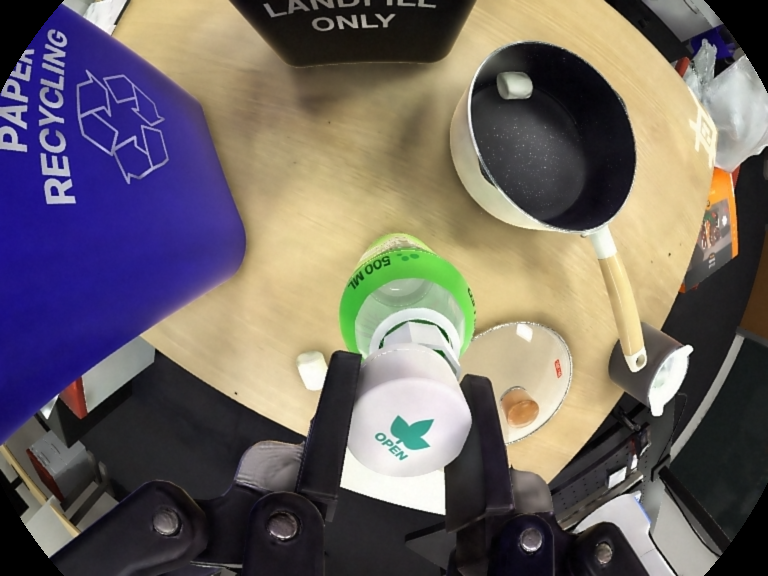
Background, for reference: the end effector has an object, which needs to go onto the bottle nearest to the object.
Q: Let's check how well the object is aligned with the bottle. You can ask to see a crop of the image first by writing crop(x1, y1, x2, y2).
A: crop(320, 290, 510, 480)
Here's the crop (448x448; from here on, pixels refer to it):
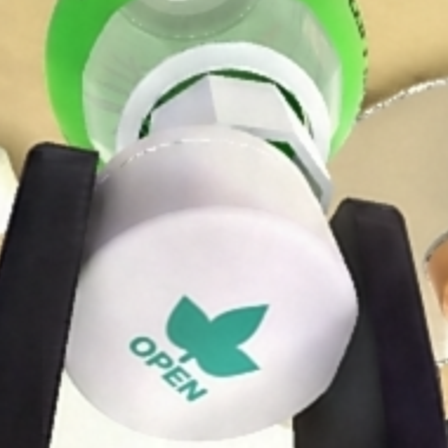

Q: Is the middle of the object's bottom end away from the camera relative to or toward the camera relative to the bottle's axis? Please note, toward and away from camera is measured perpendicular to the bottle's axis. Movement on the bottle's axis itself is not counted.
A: away

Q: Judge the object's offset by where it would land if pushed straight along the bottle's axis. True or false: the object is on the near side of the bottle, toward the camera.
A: False

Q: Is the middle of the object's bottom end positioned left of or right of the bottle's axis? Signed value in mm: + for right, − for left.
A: -5.4

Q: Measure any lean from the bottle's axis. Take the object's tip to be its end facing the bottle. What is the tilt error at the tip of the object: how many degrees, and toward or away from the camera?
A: 3° away from the camera

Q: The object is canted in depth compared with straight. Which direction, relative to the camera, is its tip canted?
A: Away from the camera

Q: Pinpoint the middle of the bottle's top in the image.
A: (237, 211)

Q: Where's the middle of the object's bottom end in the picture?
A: (196, 238)

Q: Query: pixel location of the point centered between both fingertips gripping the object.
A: (205, 225)

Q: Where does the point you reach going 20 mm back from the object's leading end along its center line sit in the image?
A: (209, 337)

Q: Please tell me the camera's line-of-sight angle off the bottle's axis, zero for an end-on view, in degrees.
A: 31°

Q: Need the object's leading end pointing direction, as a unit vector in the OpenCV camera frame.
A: [0.00, -0.17, 0.99]

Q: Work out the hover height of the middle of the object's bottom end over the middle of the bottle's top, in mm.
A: 2.9 mm

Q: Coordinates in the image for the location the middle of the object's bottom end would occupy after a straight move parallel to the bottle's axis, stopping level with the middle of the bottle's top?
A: (195, 225)

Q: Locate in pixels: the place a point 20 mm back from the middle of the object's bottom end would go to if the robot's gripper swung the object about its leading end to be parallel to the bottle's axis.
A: (205, 346)
